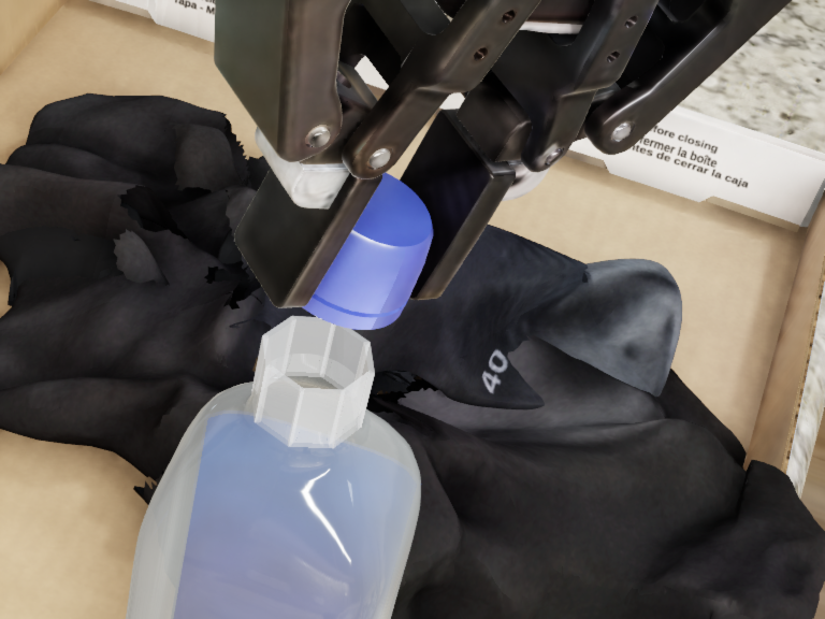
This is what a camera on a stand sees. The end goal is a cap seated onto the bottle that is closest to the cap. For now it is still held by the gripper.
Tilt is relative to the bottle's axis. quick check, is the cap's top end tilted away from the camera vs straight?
yes
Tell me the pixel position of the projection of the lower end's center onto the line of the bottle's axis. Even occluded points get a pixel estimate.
x=338, y=269
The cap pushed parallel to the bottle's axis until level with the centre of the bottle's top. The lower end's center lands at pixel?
x=315, y=365
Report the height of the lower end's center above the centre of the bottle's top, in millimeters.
25.1 mm
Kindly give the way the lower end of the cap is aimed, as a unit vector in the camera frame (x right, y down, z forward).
[-0.42, 0.71, 0.57]
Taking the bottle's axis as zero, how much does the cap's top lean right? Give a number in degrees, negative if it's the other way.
13
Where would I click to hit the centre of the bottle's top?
x=318, y=354
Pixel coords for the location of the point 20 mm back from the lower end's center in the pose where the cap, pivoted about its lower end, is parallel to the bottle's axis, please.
x=350, y=206
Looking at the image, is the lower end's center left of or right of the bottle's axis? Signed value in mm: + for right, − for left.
-0.2
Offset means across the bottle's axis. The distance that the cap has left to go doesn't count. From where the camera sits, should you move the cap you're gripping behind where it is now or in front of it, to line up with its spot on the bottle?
Behind
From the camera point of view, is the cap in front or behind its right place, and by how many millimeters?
In front, 3.7 mm
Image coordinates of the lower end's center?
x=334, y=279
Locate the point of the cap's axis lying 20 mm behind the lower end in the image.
x=373, y=210
